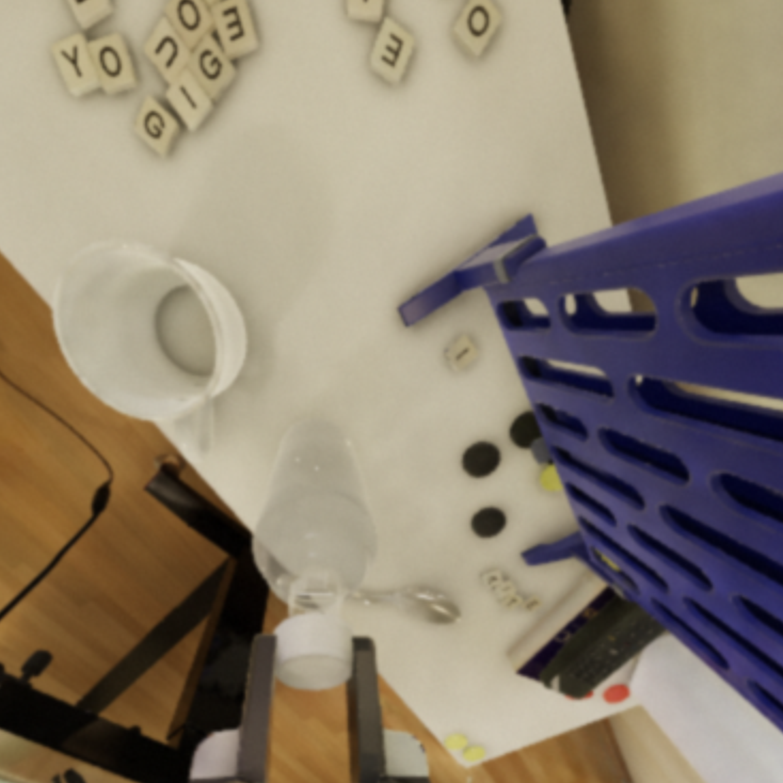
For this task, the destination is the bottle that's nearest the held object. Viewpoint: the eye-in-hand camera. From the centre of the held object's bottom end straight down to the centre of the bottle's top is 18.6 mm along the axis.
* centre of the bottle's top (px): [315, 608]
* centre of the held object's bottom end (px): [314, 636]
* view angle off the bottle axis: 43°
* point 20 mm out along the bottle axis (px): [314, 648]
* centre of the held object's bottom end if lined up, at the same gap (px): [314, 645]
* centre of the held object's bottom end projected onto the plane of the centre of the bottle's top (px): [315, 599]
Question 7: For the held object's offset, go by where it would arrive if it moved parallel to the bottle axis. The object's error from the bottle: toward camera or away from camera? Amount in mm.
Toward camera, 4 mm.
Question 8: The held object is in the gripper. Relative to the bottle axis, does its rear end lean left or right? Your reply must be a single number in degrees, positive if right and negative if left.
0
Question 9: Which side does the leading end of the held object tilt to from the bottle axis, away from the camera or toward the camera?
toward
